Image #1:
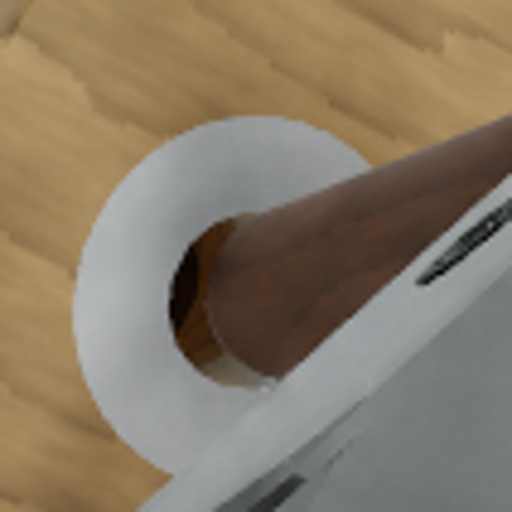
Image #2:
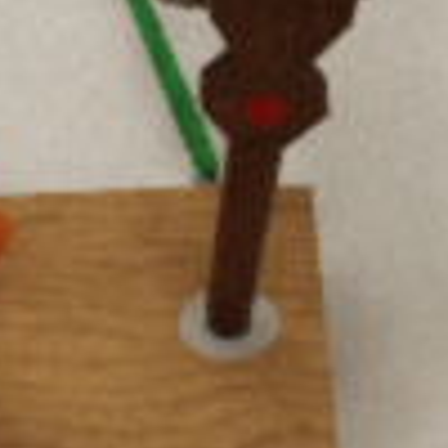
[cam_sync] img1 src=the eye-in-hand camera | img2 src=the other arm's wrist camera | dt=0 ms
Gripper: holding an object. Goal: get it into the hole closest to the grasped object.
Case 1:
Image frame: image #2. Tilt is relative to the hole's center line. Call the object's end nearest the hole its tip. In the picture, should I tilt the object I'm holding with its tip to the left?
No
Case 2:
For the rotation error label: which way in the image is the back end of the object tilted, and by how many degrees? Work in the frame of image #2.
Right, 6°
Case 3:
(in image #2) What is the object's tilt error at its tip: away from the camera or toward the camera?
The tip is off by 10° away from the camera.
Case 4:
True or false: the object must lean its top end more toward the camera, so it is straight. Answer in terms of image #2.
False
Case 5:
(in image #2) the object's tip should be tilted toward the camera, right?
yes
